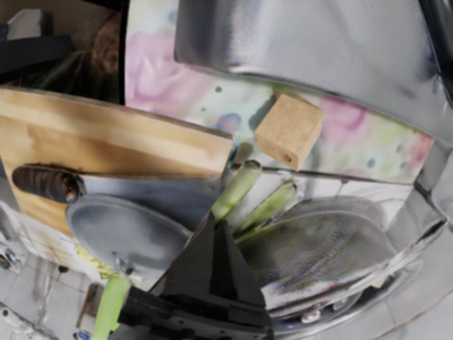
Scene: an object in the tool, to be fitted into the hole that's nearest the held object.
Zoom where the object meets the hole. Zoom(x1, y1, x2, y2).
zoom(210, 110, 320, 220)
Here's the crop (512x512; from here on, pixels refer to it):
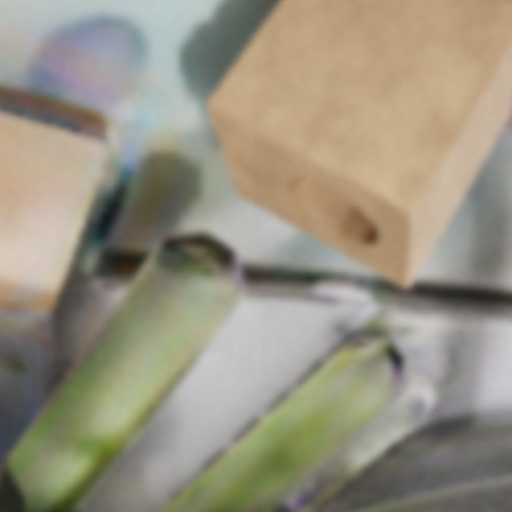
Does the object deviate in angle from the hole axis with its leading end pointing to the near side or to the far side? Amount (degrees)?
Near side, 14.6°
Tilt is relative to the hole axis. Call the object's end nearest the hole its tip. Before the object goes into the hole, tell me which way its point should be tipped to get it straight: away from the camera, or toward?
Away
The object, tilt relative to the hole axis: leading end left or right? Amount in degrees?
Right, 1.3°
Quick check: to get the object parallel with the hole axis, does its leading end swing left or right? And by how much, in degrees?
Left, 1.3°
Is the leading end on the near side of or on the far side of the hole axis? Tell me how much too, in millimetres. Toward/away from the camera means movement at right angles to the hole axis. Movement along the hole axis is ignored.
Far side, 8 mm
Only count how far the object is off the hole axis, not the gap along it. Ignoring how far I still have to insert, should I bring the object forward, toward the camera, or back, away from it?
I should bring it forward.
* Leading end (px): (221, 242)
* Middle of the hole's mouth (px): (333, 211)
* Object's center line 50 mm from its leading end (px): (43, 488)
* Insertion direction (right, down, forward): [0.58, -0.80, 0.12]
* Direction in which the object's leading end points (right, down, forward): [0.57, -0.81, -0.14]
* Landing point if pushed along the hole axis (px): (262, 183)
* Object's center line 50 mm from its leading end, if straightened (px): (35, 505)
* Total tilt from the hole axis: 14.7°
